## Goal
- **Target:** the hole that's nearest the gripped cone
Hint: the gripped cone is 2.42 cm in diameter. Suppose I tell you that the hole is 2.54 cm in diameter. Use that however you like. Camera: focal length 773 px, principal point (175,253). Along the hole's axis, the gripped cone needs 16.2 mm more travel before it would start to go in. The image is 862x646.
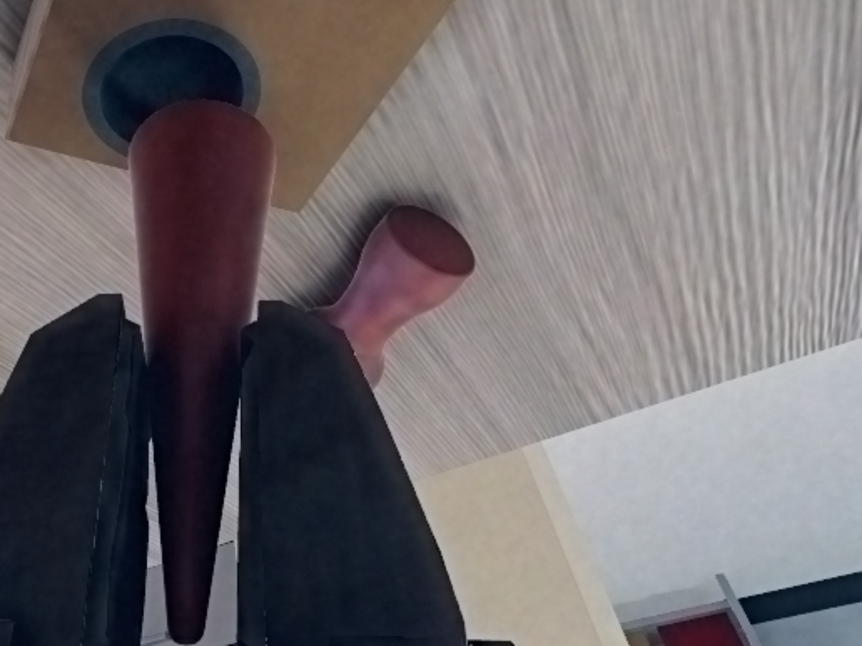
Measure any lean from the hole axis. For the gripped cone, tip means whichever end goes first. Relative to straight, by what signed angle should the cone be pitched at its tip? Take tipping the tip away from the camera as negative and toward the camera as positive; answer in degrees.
+5°

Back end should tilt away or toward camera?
away

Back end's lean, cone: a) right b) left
b

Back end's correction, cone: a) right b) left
a
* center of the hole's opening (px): (172,98)
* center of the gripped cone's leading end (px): (201,160)
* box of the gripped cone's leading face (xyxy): [128, 97, 275, 215]
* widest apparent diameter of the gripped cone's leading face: 147 px
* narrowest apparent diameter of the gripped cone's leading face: 117 px
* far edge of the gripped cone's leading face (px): (207,215)
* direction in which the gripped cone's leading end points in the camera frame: [0.04, -0.70, 0.71]
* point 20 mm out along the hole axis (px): (181,174)
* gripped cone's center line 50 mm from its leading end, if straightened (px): (242,435)
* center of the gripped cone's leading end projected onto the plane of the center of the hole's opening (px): (192,99)
